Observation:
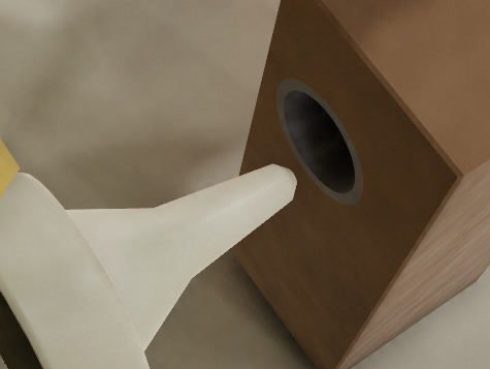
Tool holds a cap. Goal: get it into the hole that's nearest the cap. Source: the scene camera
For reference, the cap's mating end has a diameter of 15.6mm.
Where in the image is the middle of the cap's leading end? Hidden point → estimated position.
(291, 176)
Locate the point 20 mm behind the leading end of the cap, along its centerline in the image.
(183, 237)
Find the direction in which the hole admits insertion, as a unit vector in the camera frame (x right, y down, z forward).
[0.80, -0.47, 0.38]
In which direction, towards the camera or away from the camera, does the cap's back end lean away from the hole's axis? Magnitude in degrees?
1° towards
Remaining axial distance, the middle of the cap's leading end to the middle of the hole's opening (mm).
8.3 mm
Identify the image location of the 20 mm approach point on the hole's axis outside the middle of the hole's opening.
(216, 202)
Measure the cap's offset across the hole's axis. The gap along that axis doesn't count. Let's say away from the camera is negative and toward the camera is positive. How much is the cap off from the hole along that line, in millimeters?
+3.0 mm
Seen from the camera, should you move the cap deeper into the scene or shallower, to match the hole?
Deeper
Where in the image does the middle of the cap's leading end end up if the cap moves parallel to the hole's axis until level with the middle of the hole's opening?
(332, 152)
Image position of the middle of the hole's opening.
(318, 142)
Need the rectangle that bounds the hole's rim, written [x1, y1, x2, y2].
[283, 90, 354, 193]
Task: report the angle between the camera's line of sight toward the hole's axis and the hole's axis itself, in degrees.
67
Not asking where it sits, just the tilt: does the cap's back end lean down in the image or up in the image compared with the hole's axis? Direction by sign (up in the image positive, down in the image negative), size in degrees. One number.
1
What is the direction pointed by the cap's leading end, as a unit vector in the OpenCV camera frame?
[0.80, -0.45, 0.40]
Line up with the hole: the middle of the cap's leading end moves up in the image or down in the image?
up
